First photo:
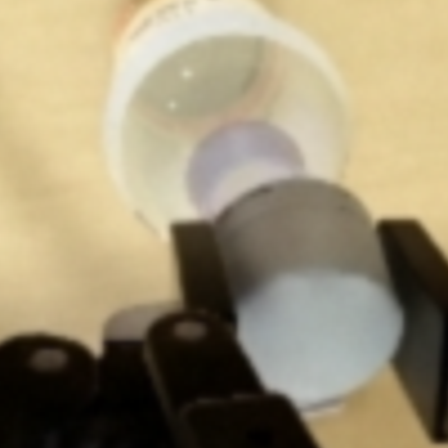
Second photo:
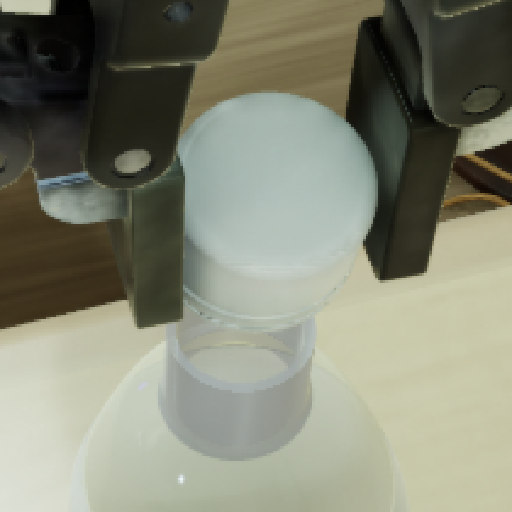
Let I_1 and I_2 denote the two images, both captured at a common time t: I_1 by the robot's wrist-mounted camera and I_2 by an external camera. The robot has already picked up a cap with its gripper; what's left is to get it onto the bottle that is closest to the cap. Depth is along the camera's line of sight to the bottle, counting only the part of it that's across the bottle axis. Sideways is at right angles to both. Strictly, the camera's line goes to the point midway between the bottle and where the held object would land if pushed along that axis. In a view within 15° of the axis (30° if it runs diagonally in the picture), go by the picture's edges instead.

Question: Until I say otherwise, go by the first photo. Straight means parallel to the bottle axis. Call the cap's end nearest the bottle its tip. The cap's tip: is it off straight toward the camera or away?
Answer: Toward, by 14°.

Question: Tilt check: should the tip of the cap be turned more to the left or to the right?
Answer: left

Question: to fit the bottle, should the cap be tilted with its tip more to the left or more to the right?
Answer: left

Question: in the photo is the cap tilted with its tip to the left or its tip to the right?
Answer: right

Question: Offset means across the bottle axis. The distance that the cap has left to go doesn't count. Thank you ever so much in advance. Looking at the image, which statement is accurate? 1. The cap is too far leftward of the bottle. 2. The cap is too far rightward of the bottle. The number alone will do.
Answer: 2
